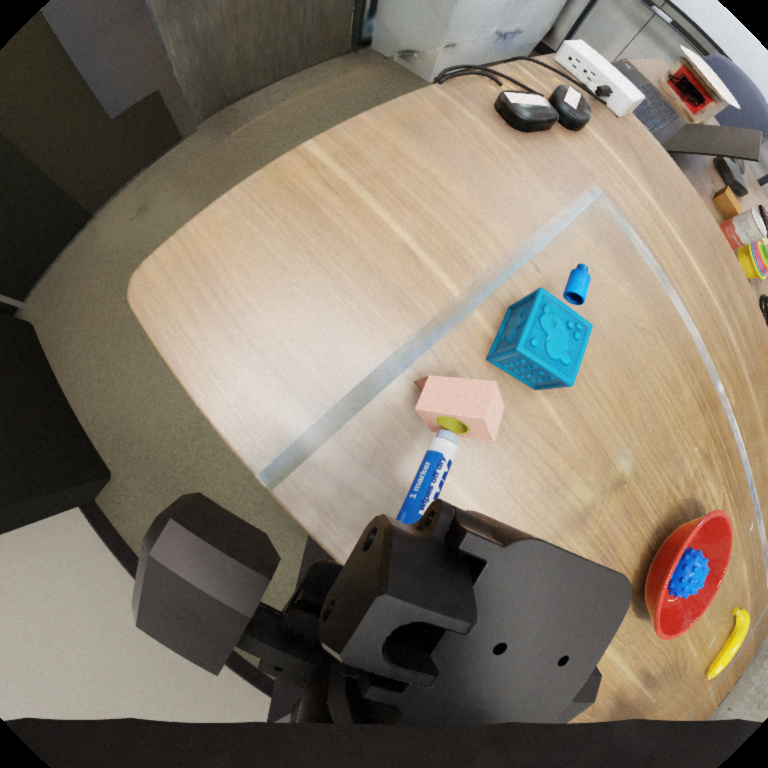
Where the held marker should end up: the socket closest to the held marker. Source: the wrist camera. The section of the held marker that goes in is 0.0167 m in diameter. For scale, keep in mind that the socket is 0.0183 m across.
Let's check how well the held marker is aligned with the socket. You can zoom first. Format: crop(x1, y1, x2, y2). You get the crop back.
crop(380, 380, 510, 510)
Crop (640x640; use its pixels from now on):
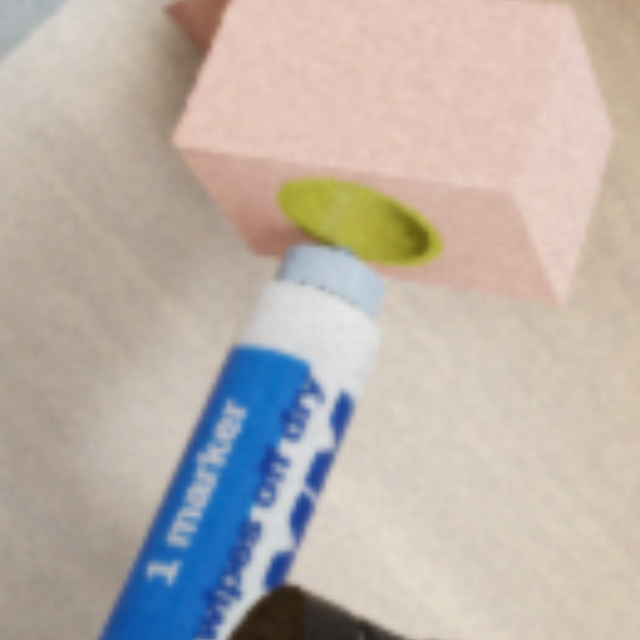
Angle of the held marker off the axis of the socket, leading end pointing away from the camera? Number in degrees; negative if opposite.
1
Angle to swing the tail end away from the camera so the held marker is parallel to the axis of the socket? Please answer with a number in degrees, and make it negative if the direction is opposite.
1
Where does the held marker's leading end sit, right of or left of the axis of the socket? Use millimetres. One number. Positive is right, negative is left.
-1
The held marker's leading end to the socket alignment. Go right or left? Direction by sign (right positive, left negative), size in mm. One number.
1
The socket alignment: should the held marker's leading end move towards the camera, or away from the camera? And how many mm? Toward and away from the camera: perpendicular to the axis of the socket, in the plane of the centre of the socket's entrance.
Towards, 2 mm
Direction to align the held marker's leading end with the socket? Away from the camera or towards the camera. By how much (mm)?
Towards, 2 mm
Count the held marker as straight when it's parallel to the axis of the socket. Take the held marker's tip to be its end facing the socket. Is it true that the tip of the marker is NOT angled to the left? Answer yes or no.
yes
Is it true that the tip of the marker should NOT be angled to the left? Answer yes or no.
no
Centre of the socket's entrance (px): (359, 223)
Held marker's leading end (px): (345, 247)
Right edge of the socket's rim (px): (429, 248)
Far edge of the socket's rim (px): (349, 250)
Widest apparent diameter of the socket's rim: 149 px
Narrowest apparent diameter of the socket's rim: 59 px
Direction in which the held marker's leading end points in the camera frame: [0.42, -0.80, 0.43]
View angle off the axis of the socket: 67°
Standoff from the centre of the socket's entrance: 3 mm
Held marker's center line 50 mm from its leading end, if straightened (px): (198, 628)
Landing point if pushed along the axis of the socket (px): (352, 227)
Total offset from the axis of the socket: 2 mm
